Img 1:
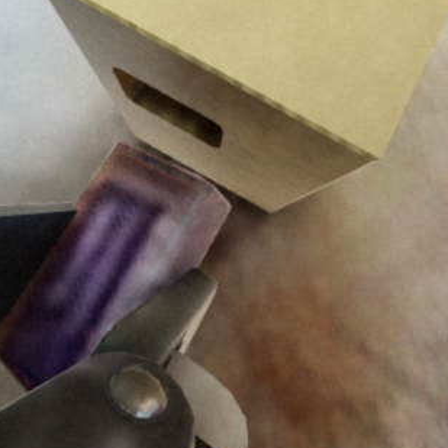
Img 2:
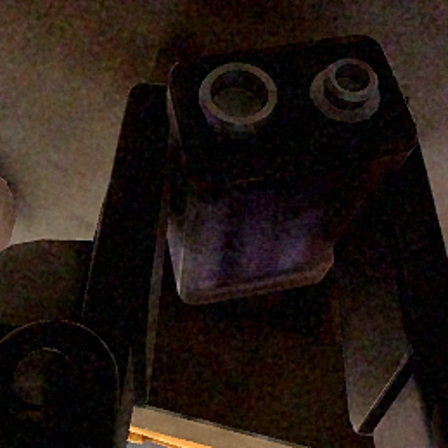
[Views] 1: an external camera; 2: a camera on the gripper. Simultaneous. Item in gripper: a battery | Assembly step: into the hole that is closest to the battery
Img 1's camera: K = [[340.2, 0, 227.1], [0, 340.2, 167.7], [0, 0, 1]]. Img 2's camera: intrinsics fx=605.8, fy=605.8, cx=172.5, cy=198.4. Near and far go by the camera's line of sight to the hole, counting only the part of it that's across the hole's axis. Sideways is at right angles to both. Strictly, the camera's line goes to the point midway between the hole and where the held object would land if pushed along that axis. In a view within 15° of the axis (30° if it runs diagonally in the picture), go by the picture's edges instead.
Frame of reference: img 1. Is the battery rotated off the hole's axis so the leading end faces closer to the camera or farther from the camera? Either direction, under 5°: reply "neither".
neither

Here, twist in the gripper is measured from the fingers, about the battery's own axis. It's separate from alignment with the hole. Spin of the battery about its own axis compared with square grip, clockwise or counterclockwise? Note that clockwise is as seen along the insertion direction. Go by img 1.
counterclockwise

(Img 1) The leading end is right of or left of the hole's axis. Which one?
right

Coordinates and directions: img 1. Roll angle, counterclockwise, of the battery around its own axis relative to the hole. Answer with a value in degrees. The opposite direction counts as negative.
+25

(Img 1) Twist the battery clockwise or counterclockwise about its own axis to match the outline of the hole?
clockwise
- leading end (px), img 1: (176,173)
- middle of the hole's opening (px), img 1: (169,111)
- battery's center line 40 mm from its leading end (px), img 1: (66,348)
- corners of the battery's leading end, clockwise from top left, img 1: (114,135), (210,180), (235,209), (152,167)
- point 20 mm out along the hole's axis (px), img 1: (121,186)
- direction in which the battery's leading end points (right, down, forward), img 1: [0.49, -0.84, 0.24]
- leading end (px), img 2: (243,251)
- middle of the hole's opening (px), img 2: (281,284)
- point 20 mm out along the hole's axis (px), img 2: (302,243)
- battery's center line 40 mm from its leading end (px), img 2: (283,125)
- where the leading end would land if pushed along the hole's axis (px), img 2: (236,274)
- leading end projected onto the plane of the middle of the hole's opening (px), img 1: (202,129)
